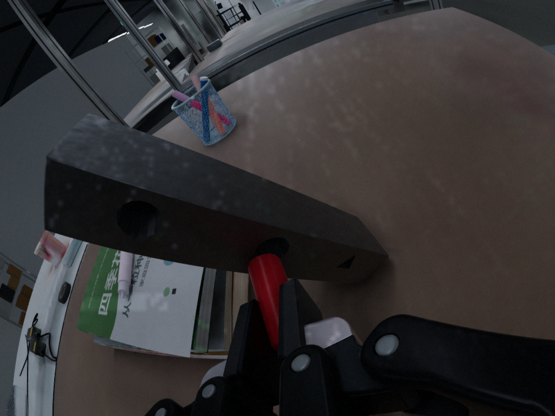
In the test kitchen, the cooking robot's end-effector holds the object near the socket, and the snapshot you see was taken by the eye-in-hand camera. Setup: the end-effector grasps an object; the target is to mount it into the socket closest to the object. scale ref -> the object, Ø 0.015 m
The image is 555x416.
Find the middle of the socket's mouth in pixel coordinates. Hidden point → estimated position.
(272, 250)
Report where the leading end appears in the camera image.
(263, 262)
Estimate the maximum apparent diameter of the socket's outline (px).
37
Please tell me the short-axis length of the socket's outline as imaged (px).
22
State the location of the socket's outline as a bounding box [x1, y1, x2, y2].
[254, 237, 289, 262]
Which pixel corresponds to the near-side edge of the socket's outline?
(267, 239)
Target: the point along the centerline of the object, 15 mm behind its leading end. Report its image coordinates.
(272, 290)
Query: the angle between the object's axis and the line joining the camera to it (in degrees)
55.8
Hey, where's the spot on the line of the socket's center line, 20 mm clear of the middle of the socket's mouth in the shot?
(287, 285)
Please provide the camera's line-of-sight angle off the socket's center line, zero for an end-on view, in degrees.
52.9
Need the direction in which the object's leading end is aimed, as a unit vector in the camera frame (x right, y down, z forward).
[-0.29, -0.64, 0.71]
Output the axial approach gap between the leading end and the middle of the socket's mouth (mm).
4.4
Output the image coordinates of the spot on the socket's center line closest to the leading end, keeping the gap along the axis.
(275, 257)
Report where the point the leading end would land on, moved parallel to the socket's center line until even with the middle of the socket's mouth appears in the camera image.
(260, 255)
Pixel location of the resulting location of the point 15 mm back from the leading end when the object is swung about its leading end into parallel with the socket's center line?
(274, 289)
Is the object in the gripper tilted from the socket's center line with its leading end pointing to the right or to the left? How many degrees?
3.2° right
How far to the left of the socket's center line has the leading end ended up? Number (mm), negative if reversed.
5.8
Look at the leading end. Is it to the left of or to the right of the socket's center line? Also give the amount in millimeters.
5.8 mm left
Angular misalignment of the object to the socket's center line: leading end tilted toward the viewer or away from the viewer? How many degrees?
1.0° toward
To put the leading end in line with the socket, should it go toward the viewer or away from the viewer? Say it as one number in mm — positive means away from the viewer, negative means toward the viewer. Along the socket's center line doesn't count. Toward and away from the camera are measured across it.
0.0
